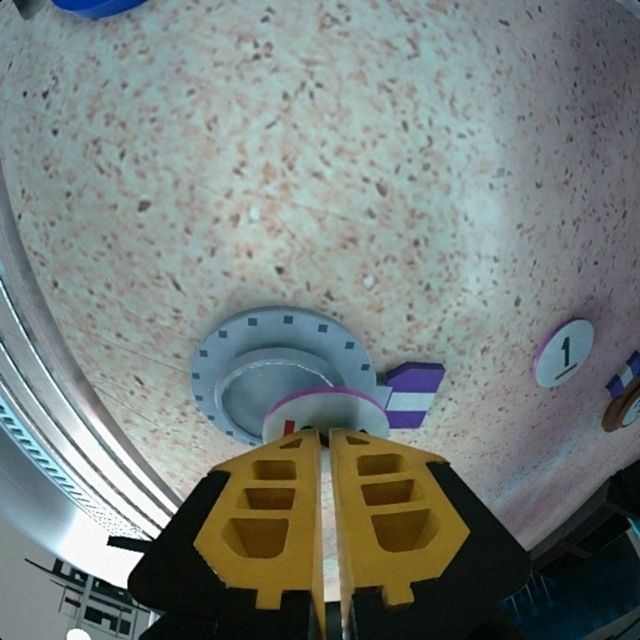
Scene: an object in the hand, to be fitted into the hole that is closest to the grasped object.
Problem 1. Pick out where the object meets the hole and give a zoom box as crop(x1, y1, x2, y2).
crop(160, 230, 510, 580)
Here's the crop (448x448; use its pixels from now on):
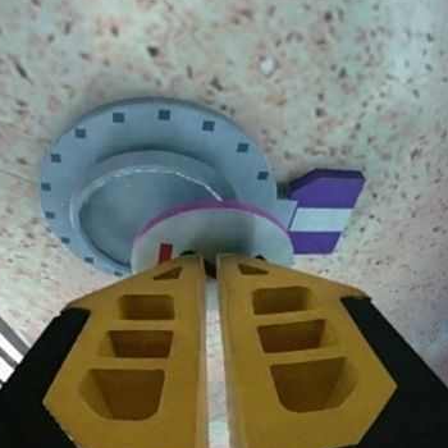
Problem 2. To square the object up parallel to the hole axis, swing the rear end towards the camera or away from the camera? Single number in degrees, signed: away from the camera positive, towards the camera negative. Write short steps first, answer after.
If it were straight, the object would be seen about 50° from end-on
It's seen about 50° from end-on
Its rear end leans 50 - 50 = 0°
So: 0
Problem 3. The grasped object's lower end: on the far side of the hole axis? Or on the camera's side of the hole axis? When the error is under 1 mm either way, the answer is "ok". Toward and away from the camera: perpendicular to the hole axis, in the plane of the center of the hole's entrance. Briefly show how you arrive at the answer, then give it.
Leading end at [212, 257], hole at [154, 230]
Gap along the axis ≈ 13.1 mm
Pushed straight in, it lands at [209, 221]
Its miss has a component of 8.8 px towards the camera
Scale that way ≈ 2.5 px/mm
Offset = 8.8 / 2.5 = 3.5 mm
So: camera's side
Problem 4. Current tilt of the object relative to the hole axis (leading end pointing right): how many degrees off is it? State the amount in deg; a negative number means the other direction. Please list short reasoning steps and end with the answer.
Leading end at [212, 257]
10 mm back along its center line: [214, 289]
If it were straight, that would be at [214, 289]
The difference has a component of 0.6 px left
At about 4.28 px/mm, that's 0.6 / 4.28 = 0.1 mm
Its rear end leans asin(0.1 / 10) = 1° that way, so its leading end points right
So: +1
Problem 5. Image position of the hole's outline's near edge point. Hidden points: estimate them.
[150, 171]
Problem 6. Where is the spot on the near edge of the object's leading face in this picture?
[216, 198]
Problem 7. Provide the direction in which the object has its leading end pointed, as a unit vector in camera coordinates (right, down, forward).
[-0.04, -0.49, 0.87]
